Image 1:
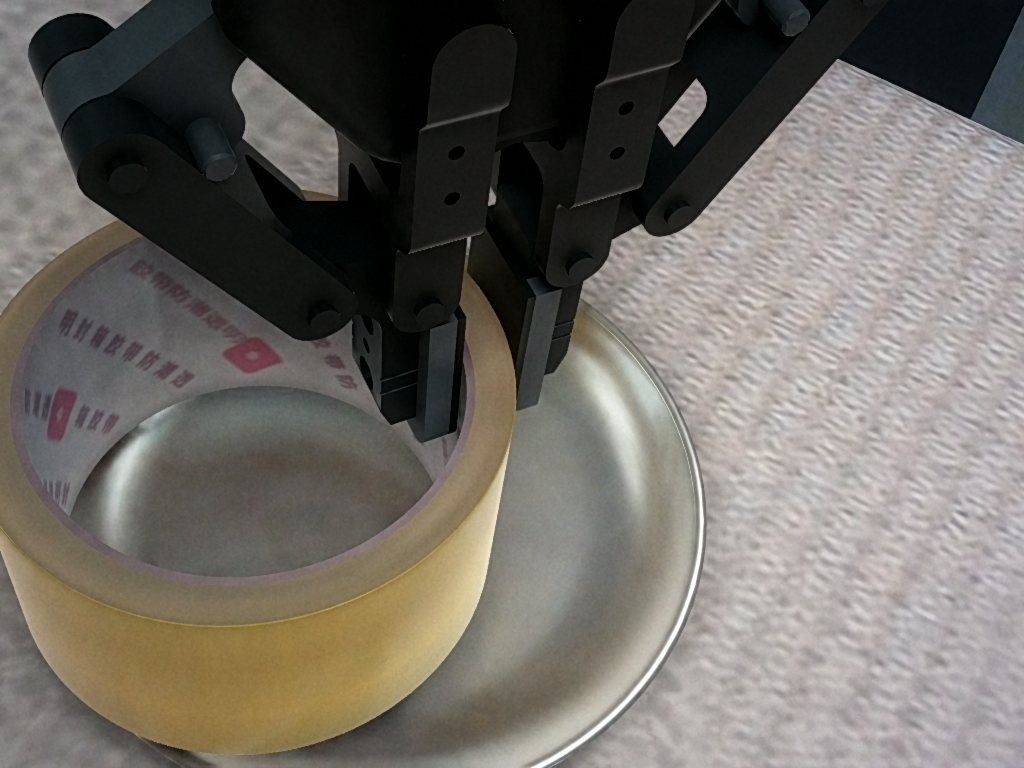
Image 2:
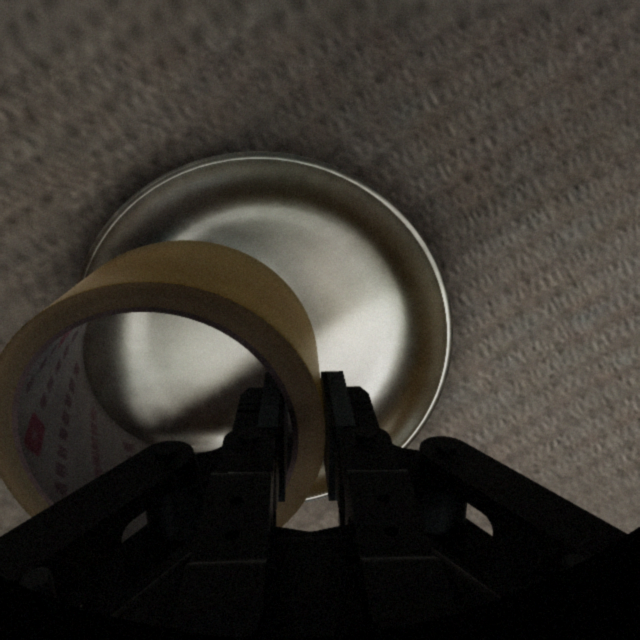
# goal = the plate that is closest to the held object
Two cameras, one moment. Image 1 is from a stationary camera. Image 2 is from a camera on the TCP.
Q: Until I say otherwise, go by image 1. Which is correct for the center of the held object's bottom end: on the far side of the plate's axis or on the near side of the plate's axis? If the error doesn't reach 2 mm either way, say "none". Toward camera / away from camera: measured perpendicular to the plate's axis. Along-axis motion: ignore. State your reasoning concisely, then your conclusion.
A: Image 1: leading end at (259, 535), plate at (377, 484)
Image 2: leading end at (189, 362), plate at (264, 349)
Let g be the gap along the axis, d the offset away from image 1's camera, and s the offset to the right in image 1
s ≈ -24.4 mm
In image 1 it looks -10.3 mm out along the axis: 0.52 g + 0.85 d + 0.07 s = -10.3
In image 2 it looks 9.4 mm out along the axis: 0.39 g - 0.91 d + 0.12 s = 9.4
Solving: g = 3.3 mm, d = -12.1 mm
=> Near side
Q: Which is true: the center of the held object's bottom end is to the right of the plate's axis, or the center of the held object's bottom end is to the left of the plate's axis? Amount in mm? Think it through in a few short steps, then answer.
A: Leading end at (259, 535), plate at (377, 484)
Gap along the axis ≈ 3.2 mm
Pushed straight in, it lands at (260, 543)
Its miss has a component of 119.7 px left
Scale that way ≈ 4.91 px/mm
Offset = 119.7 / 4.91 = 24.4 mm
=> Left, 24.4 mm
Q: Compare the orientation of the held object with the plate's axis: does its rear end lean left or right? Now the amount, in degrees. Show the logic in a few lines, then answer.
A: Leading end at (259, 535)
50 mm back along its center line: (248, 389)
If it were straight, that would be at (242, 391)
The difference has a component of 5.7 px right
At about 5.89 px/mm, that's 5.7 / 5.89 = 1.0 mm
Its rear end leans asin(1.0 / 50) = 1° that way, so its leading end points left
=> Right, 1°
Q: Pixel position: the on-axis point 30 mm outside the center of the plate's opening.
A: (378, 402)
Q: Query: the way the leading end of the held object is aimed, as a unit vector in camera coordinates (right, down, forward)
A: [-0.10, 0.59, 0.80]
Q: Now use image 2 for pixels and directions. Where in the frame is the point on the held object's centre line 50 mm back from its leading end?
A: (159, 434)
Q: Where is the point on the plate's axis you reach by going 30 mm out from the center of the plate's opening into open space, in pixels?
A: (258, 385)
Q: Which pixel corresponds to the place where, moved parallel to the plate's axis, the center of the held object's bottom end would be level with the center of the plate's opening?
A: (191, 359)
